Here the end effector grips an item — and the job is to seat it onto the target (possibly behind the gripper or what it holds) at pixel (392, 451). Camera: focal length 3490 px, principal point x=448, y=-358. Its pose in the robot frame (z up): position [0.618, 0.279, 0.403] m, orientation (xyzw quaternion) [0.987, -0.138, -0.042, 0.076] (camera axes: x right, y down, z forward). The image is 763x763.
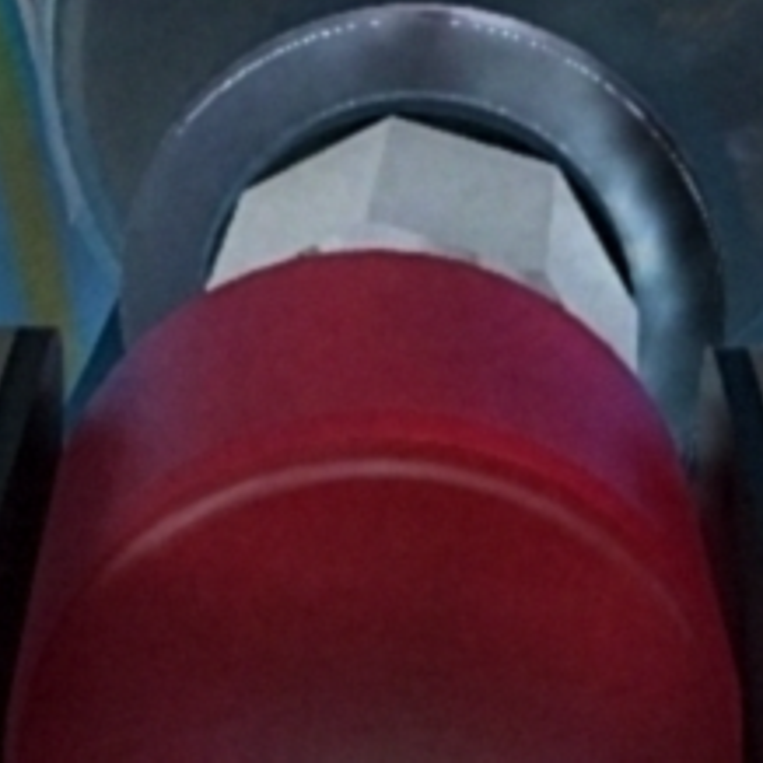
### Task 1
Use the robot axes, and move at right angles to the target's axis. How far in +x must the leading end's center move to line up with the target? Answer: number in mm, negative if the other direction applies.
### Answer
-0.9

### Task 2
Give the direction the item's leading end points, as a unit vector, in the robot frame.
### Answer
[-0.09, 0.03, -1.00]

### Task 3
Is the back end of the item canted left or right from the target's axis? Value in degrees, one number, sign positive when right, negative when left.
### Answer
+5

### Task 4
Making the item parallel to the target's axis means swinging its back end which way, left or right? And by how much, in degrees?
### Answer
left, 5°

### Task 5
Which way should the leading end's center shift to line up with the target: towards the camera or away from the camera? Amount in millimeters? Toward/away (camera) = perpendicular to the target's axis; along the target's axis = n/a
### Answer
away, 2.0 mm

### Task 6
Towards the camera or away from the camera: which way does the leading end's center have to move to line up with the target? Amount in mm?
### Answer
away, 2.0 mm

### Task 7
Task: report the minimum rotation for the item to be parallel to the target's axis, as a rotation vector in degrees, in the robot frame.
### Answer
[-2, -5, 0]
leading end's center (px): x=370, y=562
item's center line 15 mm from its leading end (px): x=374, y=717
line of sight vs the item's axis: 24°
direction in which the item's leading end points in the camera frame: [-0.03, -0.16, 0.99]
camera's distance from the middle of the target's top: 18.0 cm
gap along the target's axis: 17.5 mm
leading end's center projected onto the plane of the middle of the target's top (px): x=399, y=414
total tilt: 5°
